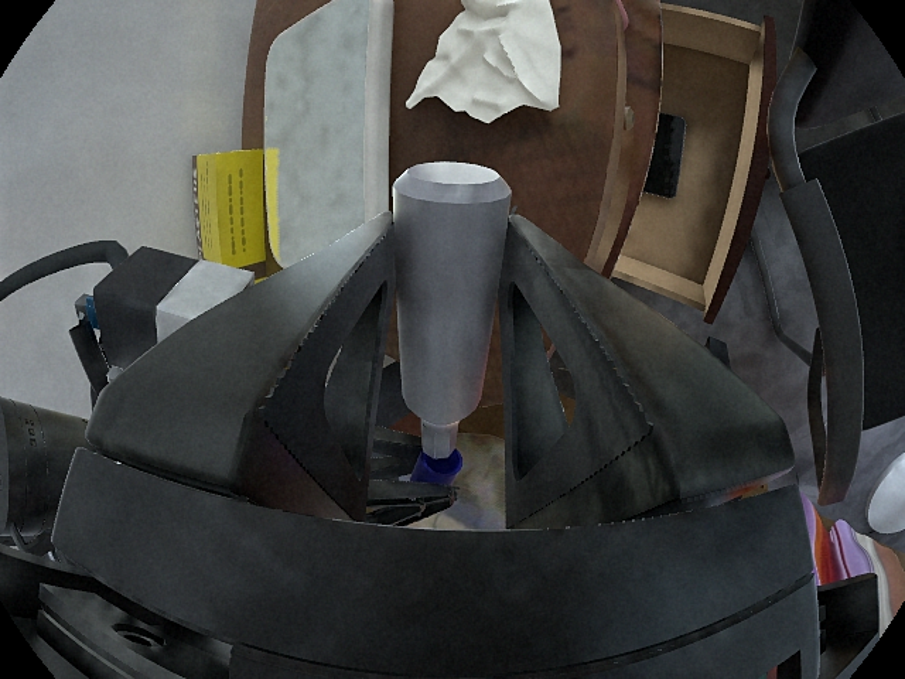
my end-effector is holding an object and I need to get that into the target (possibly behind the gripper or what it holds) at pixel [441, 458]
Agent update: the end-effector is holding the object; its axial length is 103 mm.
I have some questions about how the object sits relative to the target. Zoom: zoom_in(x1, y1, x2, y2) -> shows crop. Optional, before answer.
zoom_in(400, 340, 550, 490)
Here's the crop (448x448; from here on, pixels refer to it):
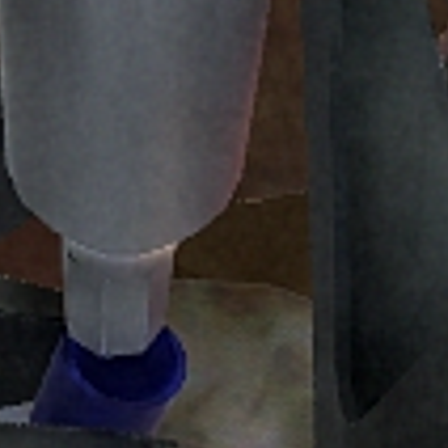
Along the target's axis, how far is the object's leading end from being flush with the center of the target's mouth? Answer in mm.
5.8 mm
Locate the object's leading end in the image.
(114, 313)
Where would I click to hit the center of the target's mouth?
(124, 355)
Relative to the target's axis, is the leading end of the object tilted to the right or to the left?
right
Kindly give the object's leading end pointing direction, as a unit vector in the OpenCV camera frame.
[-0.05, 0.76, 0.65]
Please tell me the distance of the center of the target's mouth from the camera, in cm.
14.9 cm
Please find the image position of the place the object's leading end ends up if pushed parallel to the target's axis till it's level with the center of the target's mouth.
(102, 338)
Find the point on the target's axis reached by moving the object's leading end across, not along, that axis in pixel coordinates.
(137, 331)
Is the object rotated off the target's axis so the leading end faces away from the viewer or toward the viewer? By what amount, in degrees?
away, 10.3°
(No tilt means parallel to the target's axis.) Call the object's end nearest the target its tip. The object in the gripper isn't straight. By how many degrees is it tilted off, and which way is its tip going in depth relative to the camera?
10.3°, tip away from the camera
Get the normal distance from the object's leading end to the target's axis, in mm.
3.9 mm
